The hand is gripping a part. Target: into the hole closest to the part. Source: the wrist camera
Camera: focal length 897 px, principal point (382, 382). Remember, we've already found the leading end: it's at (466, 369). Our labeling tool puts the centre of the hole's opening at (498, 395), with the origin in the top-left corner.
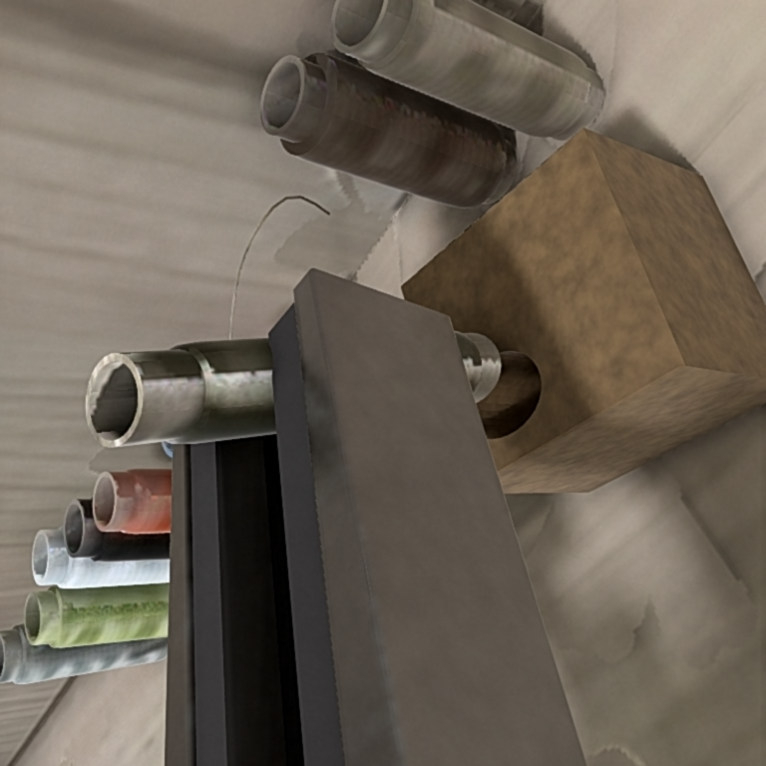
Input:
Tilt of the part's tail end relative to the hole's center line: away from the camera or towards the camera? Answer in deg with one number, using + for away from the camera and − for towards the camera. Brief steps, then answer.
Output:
If it were straight, the part would be seen about 45° from end-on
It's seen about 41° from end-on
Its tail end leans 45 - 41 = 4° towards the camera, so its leading end points away from the camera
Answer: -4
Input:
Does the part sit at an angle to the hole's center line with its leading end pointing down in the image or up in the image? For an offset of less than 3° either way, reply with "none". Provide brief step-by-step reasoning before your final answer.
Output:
Leading end at (466, 369)
50 mm back along its center line: (205, 394)
If it were straight, that would be at (192, 338)
The difference has a component of 54.0 px down in the image
At about 7.84 px/mm, that's 54.0 / 7.84 = 6.9 mm
Its tail end leans asin(6.9 / 50) = 8° that way, so its leading end points up in the image
Answer: up
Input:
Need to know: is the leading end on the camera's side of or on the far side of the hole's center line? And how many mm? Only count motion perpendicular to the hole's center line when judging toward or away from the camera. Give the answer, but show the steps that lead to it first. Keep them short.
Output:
Leading end at (466, 369), hole at (498, 395)
Gap along the axis ≈ 3.2 mm
Pushed straight in, it lands at (480, 371)
Its miss has a component of 20.9 px away from the camera
Scale that way ≈ 4.43 px/mm
Offset = 20.9 / 4.43 = 4.7 mm
Answer: far side, 4.7 mm
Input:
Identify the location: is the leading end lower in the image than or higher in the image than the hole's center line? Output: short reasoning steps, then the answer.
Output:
Leading end at (466, 369), hole at (498, 395)
Gap along the axis ≈ 3.2 mm
Pushed straight in, it lands at (480, 371)
Its miss has a component of 22.1 px up in the image
Scale that way ≈ 6.07 px/mm
Offset = 22.1 / 6.07 = 3.6 mm
Answer: higher
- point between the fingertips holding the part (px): (306, 395)
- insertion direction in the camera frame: [0.77, 0.07, 0.64]
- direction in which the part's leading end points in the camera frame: [0.72, -0.07, 0.69]
